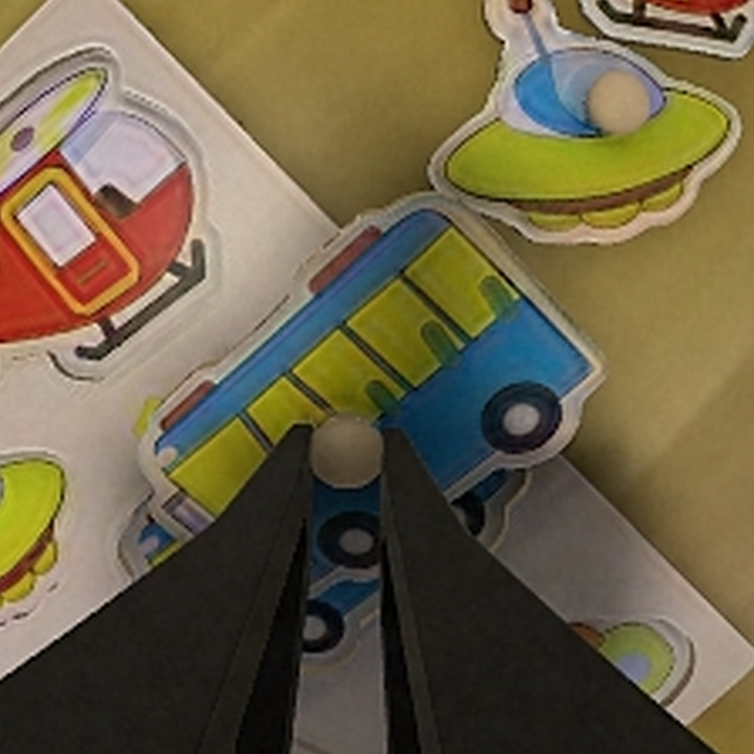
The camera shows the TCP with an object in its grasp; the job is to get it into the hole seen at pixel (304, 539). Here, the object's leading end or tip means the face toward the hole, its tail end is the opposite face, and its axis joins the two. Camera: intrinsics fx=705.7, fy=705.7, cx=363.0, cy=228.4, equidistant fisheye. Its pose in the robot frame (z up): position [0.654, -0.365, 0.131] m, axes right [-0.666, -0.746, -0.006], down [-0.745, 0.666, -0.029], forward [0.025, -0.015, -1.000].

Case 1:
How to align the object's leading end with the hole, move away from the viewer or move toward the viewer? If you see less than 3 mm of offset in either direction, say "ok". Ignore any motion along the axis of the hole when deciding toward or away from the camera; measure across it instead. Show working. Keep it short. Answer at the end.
Leading end at [351, 429], hole at [304, 539]
Gap along the axis ≈ 10.2 mm
Pushed straight in, it lands at [353, 415]
Its miss has a component of 131.6 px toward the viewer
Scale that way ≈ 5.02 px/mm
Offset = 131.6 / 5.02 = 26.2 mm
=> away

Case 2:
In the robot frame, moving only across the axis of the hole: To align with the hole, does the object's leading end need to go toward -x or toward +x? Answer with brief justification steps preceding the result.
Move to the right ≈ -4.9 mm, along [-0.78, -0.62, 0.00]
Move away from the viewer ≈ 26.2 mm, along [-0.62, 0.78, 0.00]
x: -4.9 × -0.78 + 26.2 × -0.62 = -12.4 mm
=> -x

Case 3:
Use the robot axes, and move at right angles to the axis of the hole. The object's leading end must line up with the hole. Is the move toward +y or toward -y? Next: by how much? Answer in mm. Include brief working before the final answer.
Move to the right ≈ -4.9 mm, along [-0.78, -0.62, 0.00]
Move away from the viewer ≈ 26.2 mm, along [-0.62, 0.78, 0.00]
y: -4.9 × -0.62 + 26.2 × 0.78 = 23.5 mm
=> 23.5 mm +y

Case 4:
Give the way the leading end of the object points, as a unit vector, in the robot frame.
[0.18, -0.18, -0.97]

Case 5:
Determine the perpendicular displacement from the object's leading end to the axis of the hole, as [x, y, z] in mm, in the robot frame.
[-12.5, 23.6, 0.0]

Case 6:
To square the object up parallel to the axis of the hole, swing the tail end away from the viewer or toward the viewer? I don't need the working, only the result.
toward

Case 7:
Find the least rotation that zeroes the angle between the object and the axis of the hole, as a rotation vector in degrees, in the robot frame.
[11, 11, 0]
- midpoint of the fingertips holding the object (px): [347, 454]
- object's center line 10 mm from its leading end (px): [349, 460]
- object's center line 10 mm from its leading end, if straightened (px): [350, 445]
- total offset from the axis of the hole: 26.7 mm
